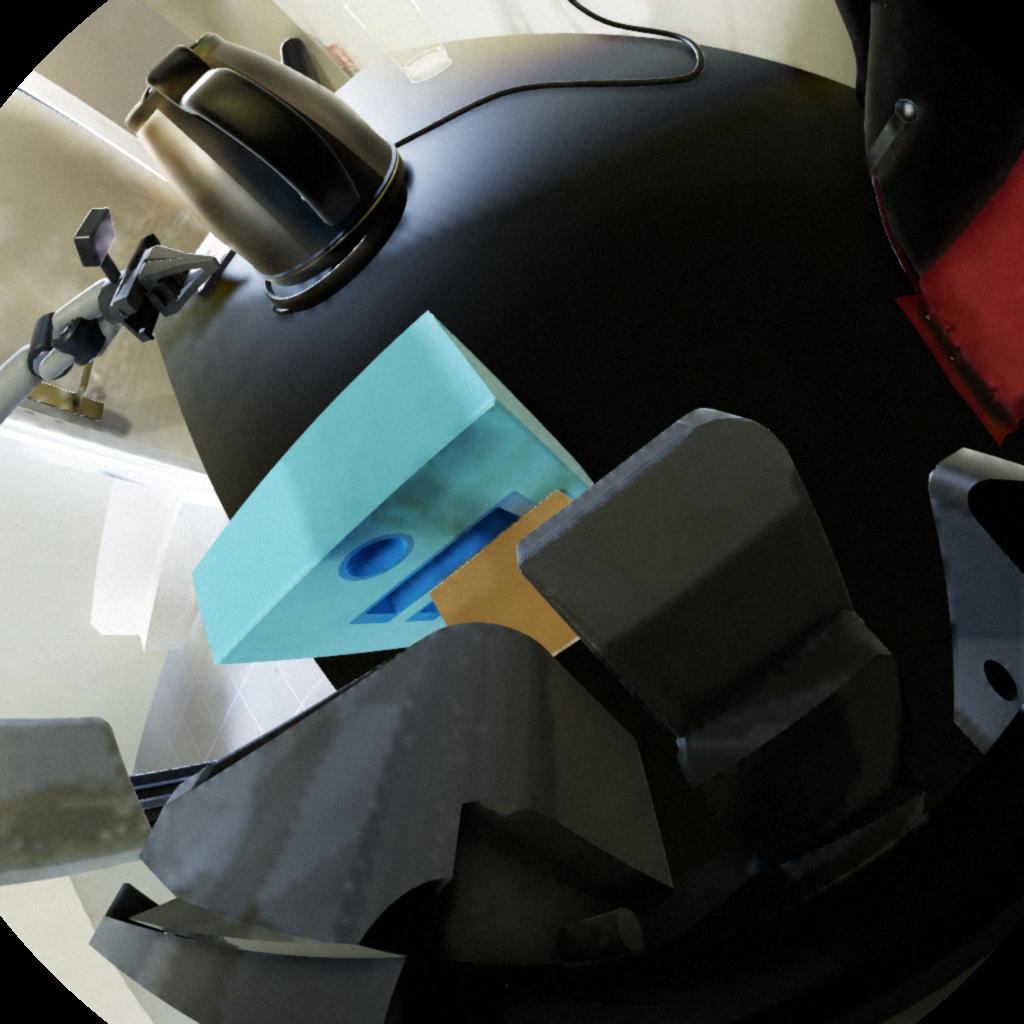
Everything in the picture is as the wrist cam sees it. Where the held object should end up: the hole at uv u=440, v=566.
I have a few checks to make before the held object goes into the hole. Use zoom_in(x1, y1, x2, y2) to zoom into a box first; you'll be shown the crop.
zoom_in(220, 290, 700, 770)
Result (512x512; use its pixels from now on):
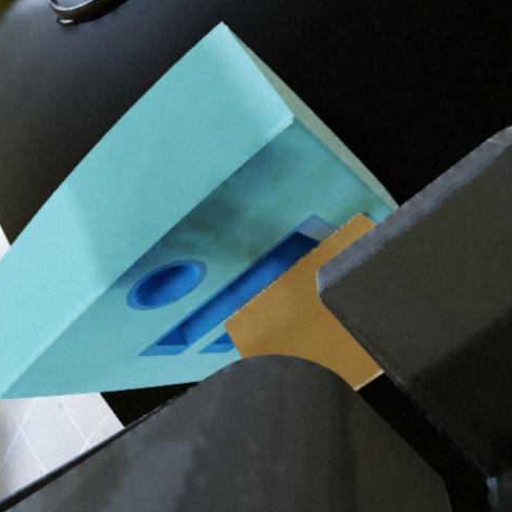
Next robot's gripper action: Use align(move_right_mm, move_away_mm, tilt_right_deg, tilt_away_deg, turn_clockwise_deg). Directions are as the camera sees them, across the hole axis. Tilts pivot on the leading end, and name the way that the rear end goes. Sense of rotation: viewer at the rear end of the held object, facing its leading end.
align(-17.1, -2.2, 0, 0, 2)
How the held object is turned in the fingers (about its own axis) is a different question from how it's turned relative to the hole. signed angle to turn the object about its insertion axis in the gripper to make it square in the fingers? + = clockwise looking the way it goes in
+2°
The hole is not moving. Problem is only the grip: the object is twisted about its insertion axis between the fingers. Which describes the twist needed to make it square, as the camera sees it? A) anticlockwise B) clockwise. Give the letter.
B
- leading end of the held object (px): (297, 273)
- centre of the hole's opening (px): (235, 295)
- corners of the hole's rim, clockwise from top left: (154, 345), (296, 231), (321, 242), (188, 344)
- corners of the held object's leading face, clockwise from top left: (221, 323), (359, 211), (374, 221), (246, 323)
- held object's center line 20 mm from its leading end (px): (337, 335)
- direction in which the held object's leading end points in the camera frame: [-0.52, -0.77, 0.37]
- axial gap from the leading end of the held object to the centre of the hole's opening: 2.5 mm
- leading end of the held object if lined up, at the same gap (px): (239, 303)
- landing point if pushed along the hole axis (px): (292, 265)
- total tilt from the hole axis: 1°
